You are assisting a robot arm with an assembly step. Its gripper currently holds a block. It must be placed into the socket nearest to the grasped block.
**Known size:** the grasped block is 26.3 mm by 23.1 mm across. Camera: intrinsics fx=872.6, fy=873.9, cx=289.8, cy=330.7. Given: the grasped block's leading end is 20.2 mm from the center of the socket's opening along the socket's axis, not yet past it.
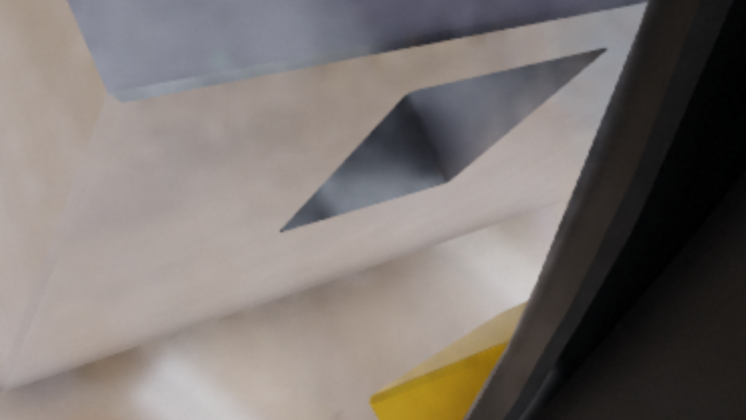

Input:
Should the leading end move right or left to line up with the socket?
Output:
right
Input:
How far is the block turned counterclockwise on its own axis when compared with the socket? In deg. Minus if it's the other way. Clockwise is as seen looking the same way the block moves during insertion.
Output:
+1.8
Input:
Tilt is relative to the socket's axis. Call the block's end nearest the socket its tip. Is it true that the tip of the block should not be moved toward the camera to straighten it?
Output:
Yes
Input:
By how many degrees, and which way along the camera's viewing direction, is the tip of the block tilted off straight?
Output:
7.4° toward the camera
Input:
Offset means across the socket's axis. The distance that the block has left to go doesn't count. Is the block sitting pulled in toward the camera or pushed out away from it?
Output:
Pushed out away from the camera, 2 mm.
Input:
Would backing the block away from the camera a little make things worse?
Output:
Yes
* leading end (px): (500, 325)
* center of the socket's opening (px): (432, 146)
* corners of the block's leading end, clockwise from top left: (363, 399), (498, 313), (657, 240), (503, 343)
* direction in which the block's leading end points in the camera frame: [-0.50, -0.86, 0.03]
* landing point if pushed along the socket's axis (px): (418, 158)
